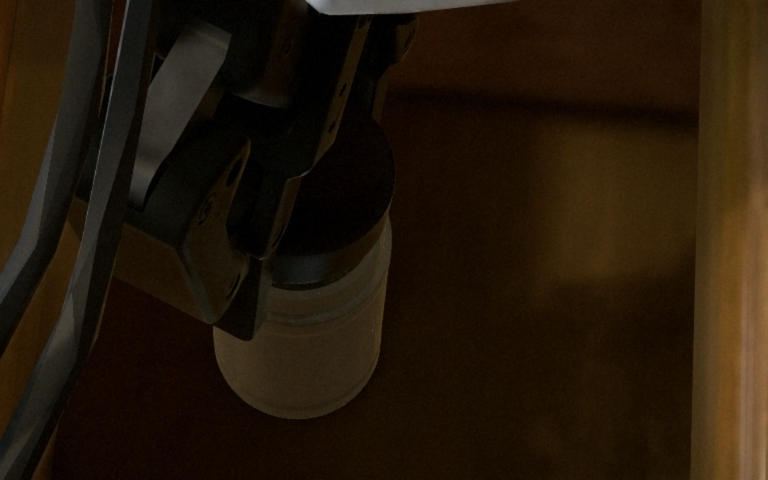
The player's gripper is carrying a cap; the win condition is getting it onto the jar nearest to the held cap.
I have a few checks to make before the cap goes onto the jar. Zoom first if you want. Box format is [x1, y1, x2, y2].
[80, 70, 450, 440]
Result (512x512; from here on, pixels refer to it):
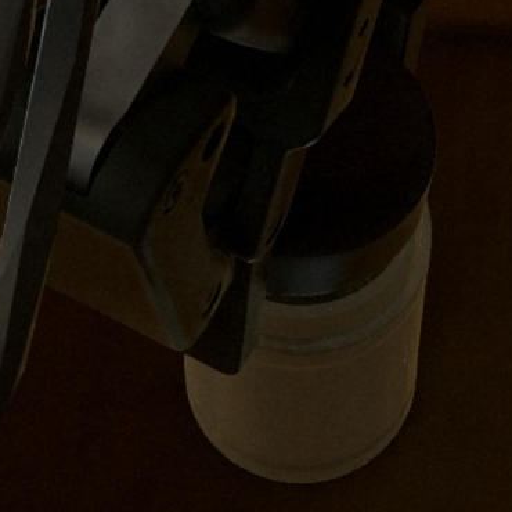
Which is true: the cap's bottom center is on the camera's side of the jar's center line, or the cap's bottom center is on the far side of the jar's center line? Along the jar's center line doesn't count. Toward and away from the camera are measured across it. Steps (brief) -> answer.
Bottom at (284, 172), jar at (301, 202)
Gap along the axis ≈ 9.6 mm
Pushed straight on, it lands at (285, 195)
Its miss has a component of 6.9 px away from the camera
Scale that way ≈ 5.97 px/mm
Offset = 6.9 / 5.97 = 1.2 mm
So: Far side
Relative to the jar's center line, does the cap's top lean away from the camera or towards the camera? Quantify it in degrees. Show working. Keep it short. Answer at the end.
Bottom at (284, 172)
10 mm back along its center line: (291, 136)
If it were straight, that would be at (283, 147)
The difference has a component of 11.4 px away from the camera
At about 6.16 px/mm, that's 11.4 / 6.16 = 1.9 mm
Its top leans asin(1.9 / 10) = 11° that way, so its bottom points towards the camera
So: Away, 11°
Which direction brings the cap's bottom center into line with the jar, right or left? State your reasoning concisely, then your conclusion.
Bottom at (284, 172), jar at (301, 202)
Gap along the axis ≈ 9.6 mm
Pushed straight on, it lands at (285, 195)
Its miss has a component of 15.7 px left
Scale that way ≈ 6.41 px/mm
Offset = 15.7 / 6.41 = 2.4 mm
So: Right
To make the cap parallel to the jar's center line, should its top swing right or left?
Left
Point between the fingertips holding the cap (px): (263, 222)
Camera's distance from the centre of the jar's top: 46.9 cm
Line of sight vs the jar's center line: 21°
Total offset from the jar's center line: 2.7 mm
